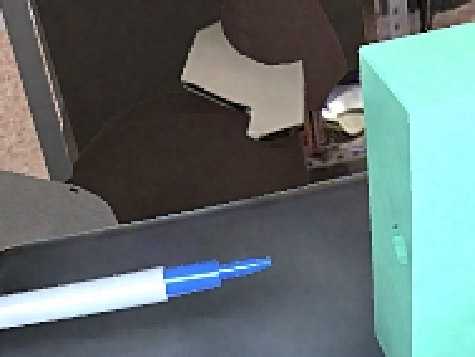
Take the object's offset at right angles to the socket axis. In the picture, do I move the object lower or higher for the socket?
Move it lower in the picture.

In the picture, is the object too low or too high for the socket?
It's too high in the picture.

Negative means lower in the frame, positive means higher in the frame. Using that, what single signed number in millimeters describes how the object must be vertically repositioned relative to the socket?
-2 mm

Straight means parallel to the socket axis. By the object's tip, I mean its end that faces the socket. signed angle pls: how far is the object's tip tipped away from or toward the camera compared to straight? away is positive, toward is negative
-8°

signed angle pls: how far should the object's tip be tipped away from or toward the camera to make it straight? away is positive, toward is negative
+8°

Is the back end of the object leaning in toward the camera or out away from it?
away
